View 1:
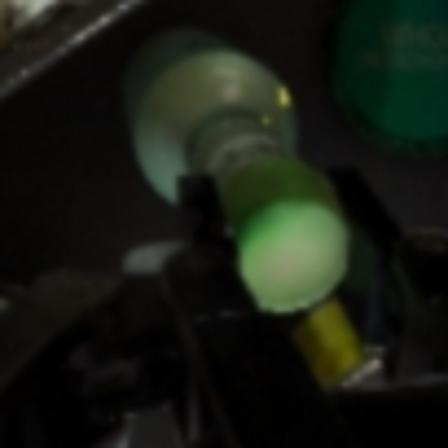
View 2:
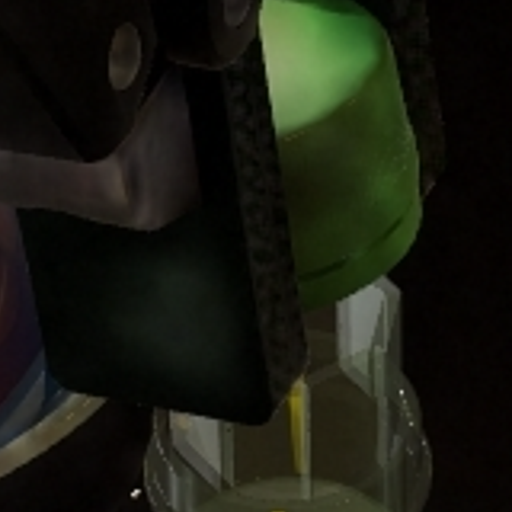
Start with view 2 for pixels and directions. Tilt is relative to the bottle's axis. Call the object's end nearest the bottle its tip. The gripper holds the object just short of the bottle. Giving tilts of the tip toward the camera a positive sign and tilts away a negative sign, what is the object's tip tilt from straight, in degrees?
+5°
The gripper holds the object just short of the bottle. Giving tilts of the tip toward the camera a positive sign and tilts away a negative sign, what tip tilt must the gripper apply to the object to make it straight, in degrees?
-5°
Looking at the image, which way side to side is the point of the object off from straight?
Right
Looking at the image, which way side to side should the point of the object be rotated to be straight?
Left
